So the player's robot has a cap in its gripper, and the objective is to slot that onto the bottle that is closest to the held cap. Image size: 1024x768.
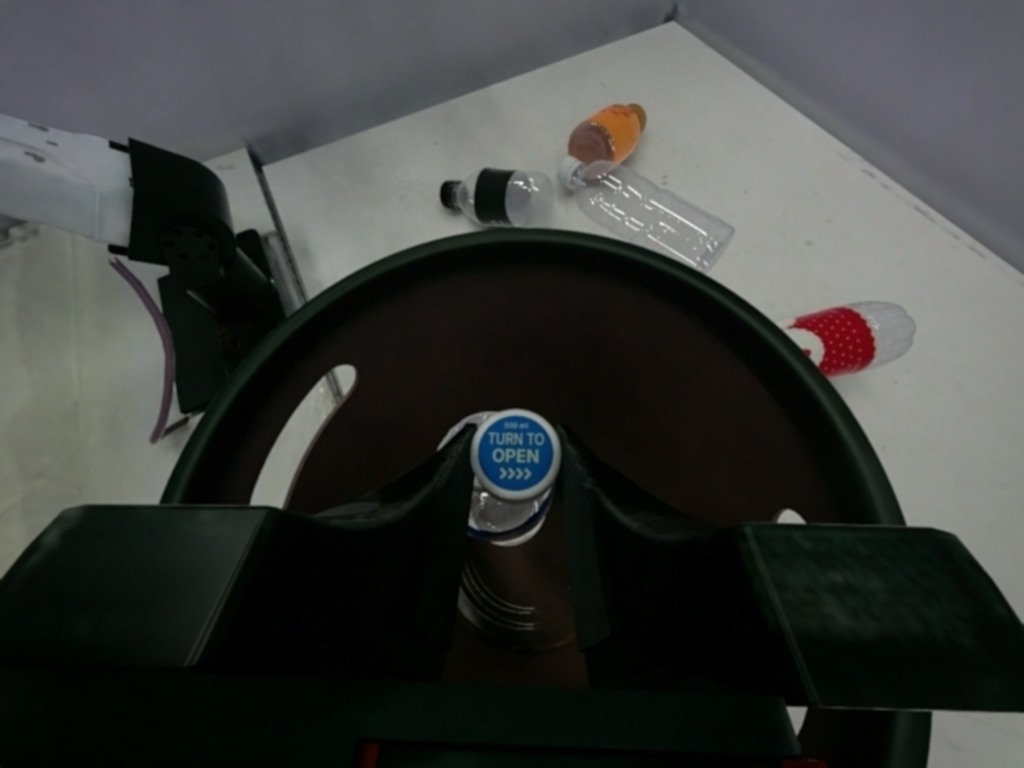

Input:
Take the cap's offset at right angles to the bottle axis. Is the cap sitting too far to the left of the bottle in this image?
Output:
No
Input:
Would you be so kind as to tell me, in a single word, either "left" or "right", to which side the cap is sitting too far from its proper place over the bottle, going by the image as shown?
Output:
right
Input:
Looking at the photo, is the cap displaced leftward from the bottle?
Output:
No
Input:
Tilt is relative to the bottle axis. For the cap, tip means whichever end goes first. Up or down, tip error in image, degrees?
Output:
Up 3°
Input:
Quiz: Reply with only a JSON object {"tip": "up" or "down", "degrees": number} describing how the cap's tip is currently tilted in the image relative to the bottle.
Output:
{"tip": "up", "degrees": 3}
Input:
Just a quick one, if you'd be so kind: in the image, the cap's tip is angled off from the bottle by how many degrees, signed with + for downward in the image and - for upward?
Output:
-3°
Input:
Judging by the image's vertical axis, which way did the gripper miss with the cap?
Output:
Down
